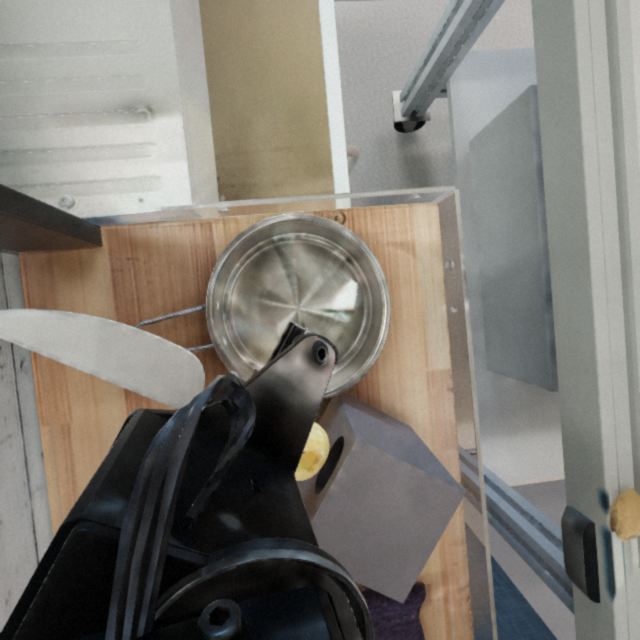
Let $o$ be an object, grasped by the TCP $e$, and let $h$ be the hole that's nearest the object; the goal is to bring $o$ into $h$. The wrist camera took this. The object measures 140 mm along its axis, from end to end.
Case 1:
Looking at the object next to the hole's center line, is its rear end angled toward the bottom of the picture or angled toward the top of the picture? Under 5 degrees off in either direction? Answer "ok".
ok

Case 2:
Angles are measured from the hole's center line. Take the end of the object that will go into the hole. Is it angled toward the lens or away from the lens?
Away from the lens

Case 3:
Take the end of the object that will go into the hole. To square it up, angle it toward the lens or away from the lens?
Toward the lens

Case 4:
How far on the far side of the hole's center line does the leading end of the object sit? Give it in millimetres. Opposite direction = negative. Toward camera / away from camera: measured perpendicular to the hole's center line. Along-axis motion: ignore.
0

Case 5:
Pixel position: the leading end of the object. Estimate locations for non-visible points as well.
(324, 460)

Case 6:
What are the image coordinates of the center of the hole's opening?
(329, 464)

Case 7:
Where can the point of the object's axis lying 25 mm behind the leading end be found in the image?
(274, 436)

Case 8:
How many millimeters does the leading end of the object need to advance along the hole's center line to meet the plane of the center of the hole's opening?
3 mm

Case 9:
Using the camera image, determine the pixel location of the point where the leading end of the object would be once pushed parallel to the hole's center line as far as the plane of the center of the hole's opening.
(330, 463)

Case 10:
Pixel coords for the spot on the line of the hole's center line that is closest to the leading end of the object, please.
(323, 461)
